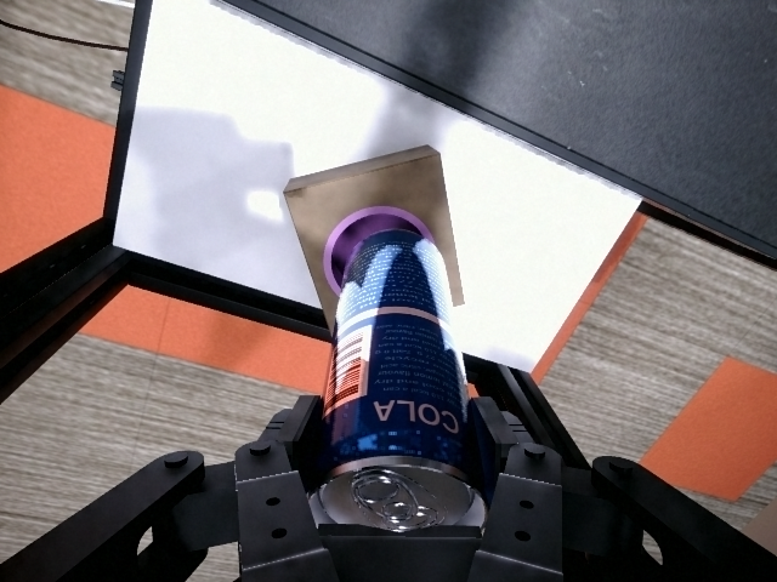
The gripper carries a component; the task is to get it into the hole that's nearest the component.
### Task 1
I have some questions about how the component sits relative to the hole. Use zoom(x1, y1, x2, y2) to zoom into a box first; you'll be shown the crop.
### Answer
zoom(160, 102, 640, 582)
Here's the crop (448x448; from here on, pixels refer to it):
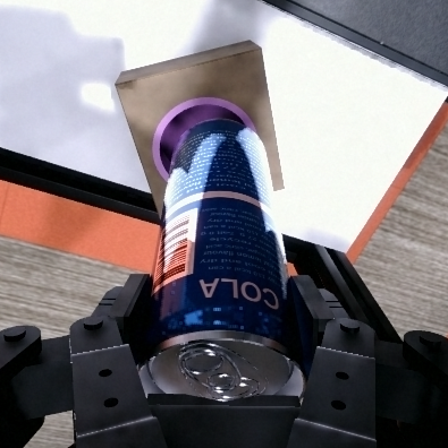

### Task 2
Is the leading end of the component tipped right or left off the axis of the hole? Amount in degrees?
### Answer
Right, 8°

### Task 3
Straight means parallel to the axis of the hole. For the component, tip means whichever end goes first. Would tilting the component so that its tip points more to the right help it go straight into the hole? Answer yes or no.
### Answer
no

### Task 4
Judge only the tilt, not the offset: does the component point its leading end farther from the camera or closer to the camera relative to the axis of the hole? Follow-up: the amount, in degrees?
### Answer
Closer, 8°

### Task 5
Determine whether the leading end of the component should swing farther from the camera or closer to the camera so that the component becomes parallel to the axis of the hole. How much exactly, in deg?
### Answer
Farther, 8°

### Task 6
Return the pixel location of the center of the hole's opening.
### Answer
(206, 149)

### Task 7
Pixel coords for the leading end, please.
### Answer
(219, 154)

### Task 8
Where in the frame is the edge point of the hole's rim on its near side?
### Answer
(194, 106)

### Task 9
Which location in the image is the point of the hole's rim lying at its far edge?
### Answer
(216, 188)

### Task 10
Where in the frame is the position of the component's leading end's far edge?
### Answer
(228, 186)

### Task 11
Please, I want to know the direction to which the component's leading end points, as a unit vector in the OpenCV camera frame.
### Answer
[0.01, -0.57, 0.82]

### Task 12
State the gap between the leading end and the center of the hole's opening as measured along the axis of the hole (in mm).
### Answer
8.9 mm

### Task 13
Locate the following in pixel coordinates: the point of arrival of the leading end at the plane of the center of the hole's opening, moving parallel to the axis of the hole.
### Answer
(217, 148)
